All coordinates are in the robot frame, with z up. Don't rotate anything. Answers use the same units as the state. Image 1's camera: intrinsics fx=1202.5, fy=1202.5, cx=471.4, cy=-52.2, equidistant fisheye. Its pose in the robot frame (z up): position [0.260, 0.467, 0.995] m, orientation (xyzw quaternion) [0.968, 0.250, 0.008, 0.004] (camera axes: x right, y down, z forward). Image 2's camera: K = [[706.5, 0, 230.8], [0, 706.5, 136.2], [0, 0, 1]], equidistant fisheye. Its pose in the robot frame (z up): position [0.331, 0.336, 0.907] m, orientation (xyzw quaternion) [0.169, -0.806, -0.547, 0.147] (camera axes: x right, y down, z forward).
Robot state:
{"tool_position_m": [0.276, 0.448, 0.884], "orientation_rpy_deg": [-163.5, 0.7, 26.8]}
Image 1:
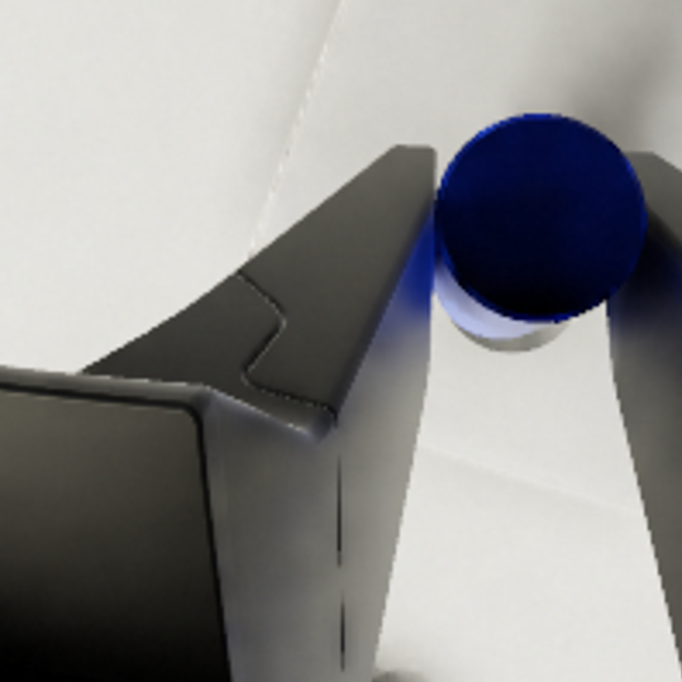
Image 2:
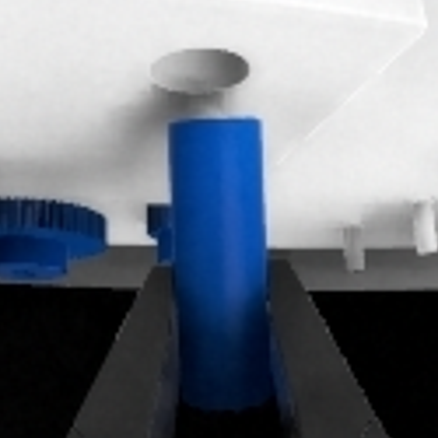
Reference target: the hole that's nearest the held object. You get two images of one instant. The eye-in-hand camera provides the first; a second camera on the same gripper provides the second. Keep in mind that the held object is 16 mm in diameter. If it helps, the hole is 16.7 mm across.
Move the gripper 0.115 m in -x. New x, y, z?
[0.161, 0.448, 0.884]
